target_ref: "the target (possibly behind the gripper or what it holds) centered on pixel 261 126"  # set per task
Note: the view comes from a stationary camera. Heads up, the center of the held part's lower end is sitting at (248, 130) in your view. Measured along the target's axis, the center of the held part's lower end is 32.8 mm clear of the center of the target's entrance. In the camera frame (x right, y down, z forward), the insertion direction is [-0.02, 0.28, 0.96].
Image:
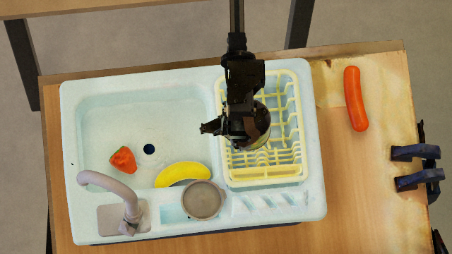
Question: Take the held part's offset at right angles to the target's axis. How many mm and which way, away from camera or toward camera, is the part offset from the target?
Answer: 17.1 mm toward the camera.
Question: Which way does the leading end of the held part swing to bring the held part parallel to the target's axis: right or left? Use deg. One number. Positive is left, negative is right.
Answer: 0
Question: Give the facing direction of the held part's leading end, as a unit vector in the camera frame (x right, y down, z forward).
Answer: [-0.01, 0.29, 0.96]
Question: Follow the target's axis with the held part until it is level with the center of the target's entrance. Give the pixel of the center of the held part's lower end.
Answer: (248, 136)
